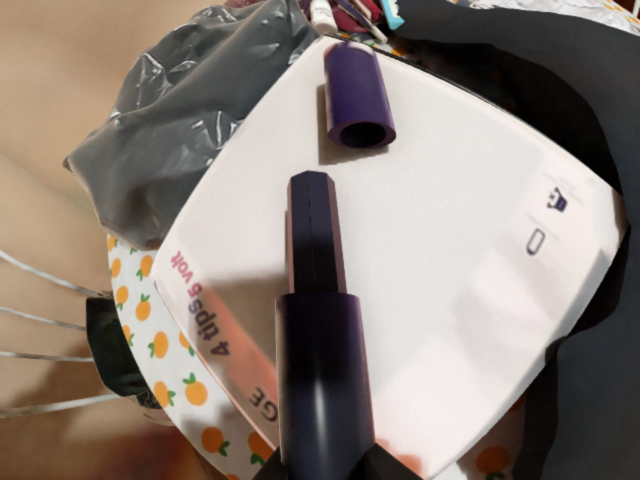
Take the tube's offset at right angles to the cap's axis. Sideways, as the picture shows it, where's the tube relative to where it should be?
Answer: Too far left
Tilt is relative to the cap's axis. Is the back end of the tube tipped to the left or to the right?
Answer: right
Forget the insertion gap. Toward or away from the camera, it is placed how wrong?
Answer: Too far away from the camera
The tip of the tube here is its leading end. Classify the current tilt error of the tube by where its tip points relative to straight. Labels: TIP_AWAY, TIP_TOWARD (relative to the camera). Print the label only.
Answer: TIP_AWAY
